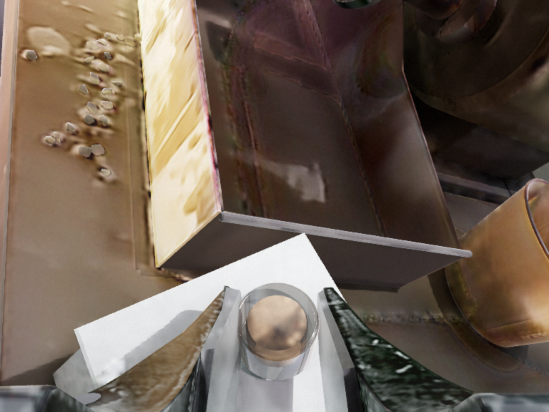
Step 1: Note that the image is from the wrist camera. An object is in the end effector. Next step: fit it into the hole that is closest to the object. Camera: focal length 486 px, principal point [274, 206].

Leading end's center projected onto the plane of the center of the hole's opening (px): [274, 344]
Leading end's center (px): [276, 341]
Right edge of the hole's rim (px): [313, 334]

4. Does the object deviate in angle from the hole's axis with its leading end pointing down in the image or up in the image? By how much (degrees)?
Down, 8.0°
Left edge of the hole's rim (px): [223, 329]
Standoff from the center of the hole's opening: 3.7 mm

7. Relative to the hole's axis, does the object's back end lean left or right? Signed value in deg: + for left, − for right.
+10.8
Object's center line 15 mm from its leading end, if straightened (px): [286, 328]
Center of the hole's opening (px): [269, 332]

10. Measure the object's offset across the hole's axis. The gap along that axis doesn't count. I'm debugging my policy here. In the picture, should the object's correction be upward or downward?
Upward

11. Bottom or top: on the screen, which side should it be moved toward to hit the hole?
top
